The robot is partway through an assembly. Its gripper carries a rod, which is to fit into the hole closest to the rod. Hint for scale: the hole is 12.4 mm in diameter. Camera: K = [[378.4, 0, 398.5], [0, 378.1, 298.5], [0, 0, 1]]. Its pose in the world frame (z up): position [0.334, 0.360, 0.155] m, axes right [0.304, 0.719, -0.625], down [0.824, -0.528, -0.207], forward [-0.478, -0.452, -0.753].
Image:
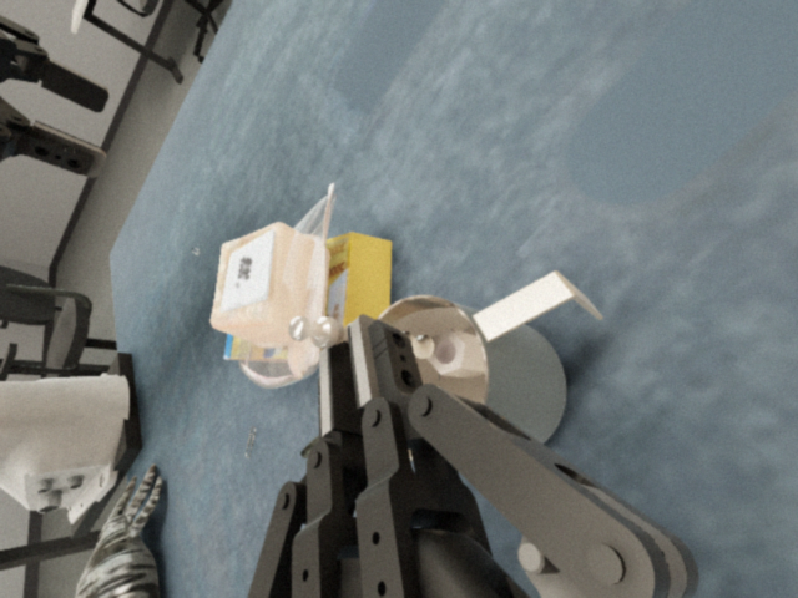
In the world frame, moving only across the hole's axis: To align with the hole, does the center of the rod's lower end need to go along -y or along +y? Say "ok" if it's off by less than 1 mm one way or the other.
+y
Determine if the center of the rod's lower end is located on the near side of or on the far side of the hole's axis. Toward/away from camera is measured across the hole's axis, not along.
far side
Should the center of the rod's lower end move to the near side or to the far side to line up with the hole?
near side
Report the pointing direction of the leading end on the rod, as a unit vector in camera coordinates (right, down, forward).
[0.61, 0.18, 0.77]
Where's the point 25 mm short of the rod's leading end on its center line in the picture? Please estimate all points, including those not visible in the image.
[394, 342]
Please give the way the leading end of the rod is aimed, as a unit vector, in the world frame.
[-0.04, -0.01, -1.00]
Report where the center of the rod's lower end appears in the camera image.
[425, 347]
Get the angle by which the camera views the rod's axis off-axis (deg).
34
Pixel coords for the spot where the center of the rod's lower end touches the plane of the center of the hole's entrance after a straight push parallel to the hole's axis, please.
[439, 349]
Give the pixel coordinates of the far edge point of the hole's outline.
[435, 350]
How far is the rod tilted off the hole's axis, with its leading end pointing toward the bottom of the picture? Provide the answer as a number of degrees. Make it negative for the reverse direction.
-1
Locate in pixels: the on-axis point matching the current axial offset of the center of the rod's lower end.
[431, 349]
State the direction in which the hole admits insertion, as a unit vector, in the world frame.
[0.00, 0.00, -1.00]
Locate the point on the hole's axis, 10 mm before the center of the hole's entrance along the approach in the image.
[434, 349]
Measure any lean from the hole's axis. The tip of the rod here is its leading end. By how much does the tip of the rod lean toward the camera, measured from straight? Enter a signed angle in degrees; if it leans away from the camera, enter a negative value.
-2°
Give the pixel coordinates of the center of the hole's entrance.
[445, 351]
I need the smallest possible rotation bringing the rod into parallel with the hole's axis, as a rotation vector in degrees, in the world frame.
[1, -2, 0]
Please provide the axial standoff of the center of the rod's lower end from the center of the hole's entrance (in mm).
12.9
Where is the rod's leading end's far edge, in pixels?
[415, 345]
